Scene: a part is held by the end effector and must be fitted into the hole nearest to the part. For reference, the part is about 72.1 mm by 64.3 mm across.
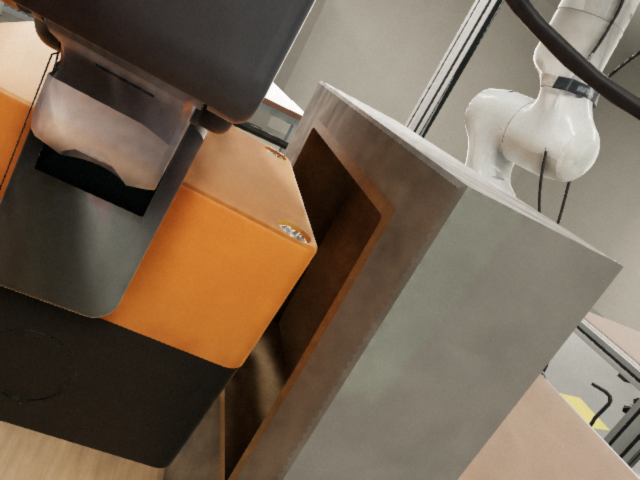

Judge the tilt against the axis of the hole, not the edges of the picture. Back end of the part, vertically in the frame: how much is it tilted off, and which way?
5°, up
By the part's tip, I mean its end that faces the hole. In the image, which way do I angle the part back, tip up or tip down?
Tip up
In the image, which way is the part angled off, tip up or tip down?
Tip down
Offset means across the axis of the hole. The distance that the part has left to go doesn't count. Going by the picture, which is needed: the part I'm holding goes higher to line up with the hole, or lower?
higher
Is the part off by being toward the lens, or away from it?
Away from the lens, 8 mm.
